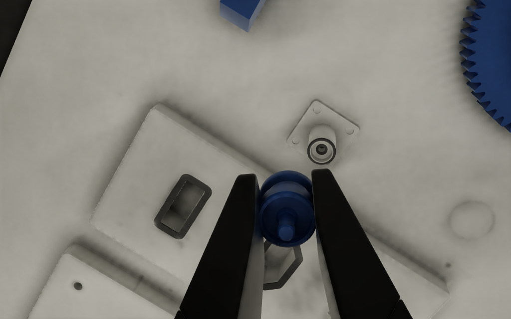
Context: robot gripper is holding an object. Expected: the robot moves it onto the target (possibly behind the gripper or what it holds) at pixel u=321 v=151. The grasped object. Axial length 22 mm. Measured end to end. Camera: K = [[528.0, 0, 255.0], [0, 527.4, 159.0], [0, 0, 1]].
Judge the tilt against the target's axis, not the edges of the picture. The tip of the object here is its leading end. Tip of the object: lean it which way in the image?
Right
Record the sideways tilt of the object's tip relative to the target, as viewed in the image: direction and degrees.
Left, 3.0°
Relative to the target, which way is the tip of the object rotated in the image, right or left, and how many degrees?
Left, 3.0 degrees
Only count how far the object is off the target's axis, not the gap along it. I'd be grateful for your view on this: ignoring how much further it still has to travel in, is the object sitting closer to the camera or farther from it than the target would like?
farther
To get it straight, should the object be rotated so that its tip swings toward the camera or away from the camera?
Toward the camera
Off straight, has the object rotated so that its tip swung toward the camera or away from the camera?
Away from the camera
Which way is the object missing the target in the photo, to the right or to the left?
It's missing it to the left.
